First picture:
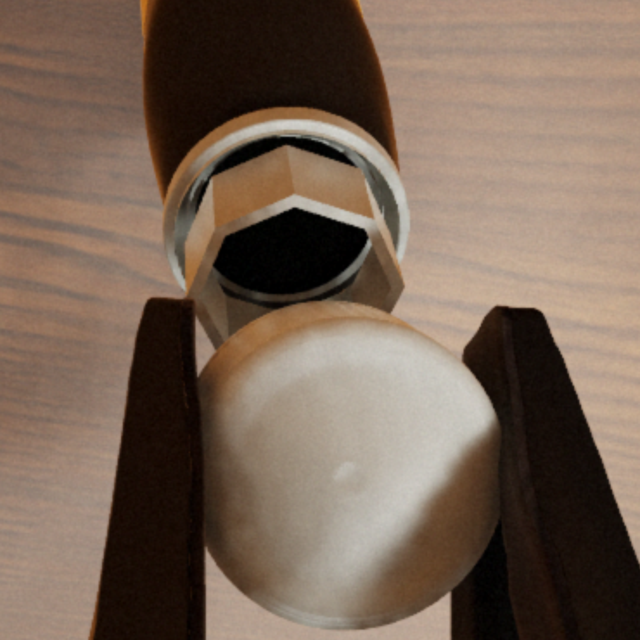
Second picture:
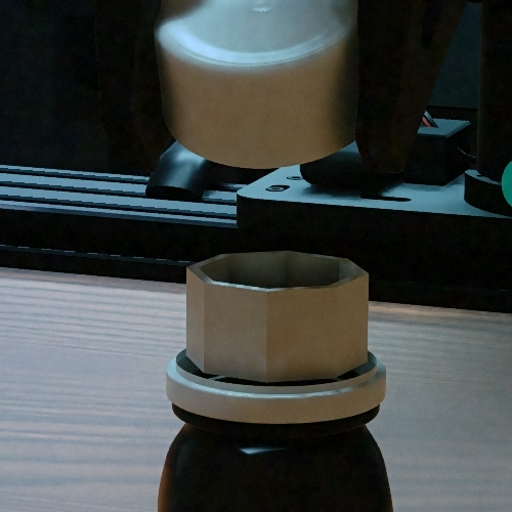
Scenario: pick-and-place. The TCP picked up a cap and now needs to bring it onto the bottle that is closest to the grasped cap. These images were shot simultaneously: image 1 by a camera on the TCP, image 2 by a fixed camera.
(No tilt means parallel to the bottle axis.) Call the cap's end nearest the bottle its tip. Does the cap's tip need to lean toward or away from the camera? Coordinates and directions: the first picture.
It needs to lean toward the camera.
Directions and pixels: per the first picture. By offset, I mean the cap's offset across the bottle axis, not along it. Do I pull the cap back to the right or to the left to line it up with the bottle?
left
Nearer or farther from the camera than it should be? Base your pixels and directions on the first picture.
farther
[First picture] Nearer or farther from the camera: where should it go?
nearer
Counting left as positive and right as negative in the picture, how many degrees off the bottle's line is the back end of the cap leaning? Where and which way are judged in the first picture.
-6°
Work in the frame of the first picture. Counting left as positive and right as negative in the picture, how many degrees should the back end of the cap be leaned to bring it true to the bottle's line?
6°
